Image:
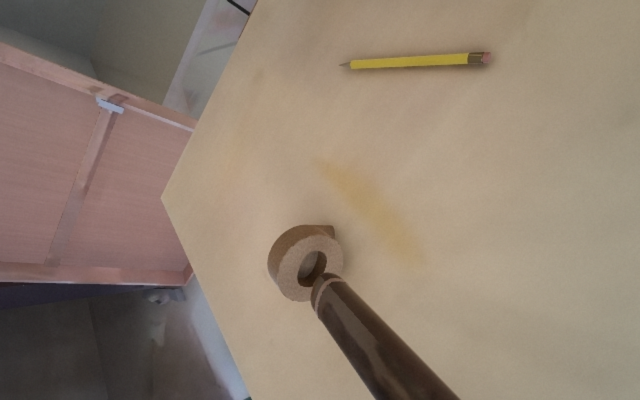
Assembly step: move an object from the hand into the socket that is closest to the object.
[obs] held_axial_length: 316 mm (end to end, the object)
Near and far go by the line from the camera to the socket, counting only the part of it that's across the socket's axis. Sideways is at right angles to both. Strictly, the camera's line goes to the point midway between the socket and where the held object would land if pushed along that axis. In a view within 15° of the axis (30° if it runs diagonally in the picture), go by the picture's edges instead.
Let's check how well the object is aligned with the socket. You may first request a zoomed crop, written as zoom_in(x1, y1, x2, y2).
zoom_in(230, 180, 450, 400)
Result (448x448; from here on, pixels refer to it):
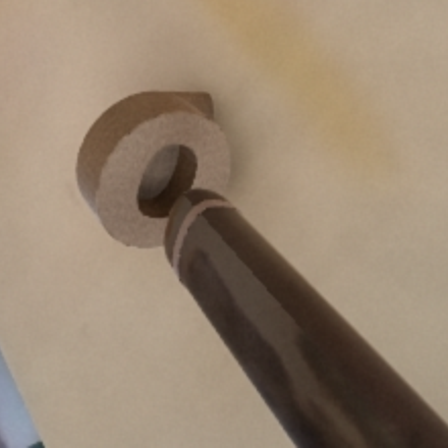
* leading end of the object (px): (191, 223)
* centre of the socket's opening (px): (167, 181)
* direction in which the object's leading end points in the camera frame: [-0.37, -0.19, 0.91]
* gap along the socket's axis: 25.9 mm
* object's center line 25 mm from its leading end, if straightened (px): (227, 262)
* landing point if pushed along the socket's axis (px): (159, 189)
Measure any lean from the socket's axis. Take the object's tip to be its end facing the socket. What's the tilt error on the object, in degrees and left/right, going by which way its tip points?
2° right
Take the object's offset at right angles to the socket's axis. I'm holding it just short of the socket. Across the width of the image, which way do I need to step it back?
To the right.
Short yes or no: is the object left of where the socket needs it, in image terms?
Yes
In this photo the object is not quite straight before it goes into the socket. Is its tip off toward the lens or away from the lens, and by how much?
Away from the lens, 9°
